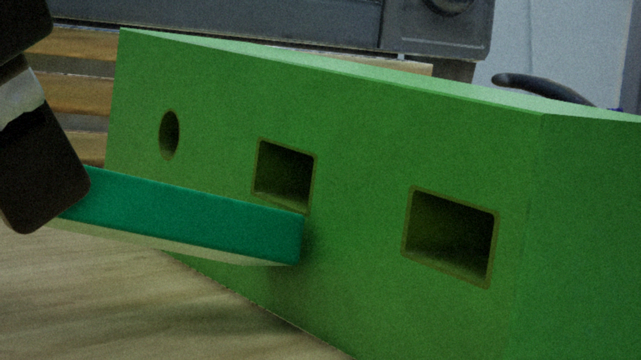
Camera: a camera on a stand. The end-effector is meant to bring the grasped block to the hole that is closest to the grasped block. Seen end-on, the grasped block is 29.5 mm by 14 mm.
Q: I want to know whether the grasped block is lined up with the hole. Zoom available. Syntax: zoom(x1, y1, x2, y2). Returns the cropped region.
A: zoom(30, 30, 360, 360)
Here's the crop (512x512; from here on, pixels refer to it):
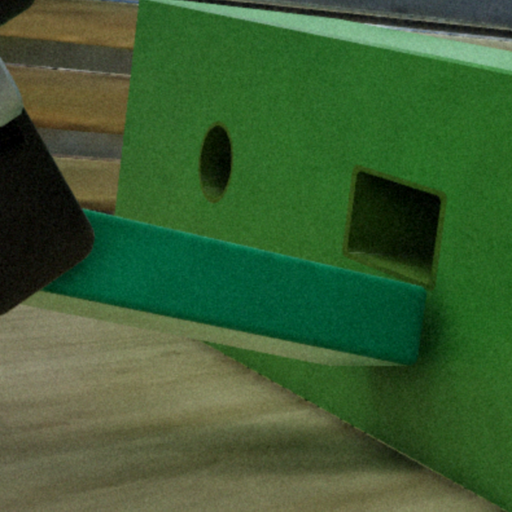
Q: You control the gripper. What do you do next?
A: Swing the grasped block's tail end 9° down in the image, pivoting on its leading end. Twist it 14° clockwise, as seen from its tail end. Shift the grasped block 18.7 mm up in the image and 3.4 mm away from the camera. Then slide it straight in.
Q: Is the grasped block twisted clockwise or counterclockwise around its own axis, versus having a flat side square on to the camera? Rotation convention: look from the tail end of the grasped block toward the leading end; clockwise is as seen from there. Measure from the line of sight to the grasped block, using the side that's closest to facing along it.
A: counterclockwise
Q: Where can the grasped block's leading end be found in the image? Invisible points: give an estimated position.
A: [379, 328]
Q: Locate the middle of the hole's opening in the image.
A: [392, 225]
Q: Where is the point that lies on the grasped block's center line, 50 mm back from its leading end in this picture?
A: [127, 274]
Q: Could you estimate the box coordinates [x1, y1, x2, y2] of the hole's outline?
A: [346, 169, 441, 285]
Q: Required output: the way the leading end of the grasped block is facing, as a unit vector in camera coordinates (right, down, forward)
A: [0.82, 0.21, 0.54]
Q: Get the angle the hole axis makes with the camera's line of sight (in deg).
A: 60°
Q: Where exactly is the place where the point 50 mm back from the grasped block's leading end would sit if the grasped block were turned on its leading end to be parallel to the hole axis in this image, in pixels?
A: [118, 321]
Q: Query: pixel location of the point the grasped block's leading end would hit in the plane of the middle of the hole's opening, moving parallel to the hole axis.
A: [397, 328]
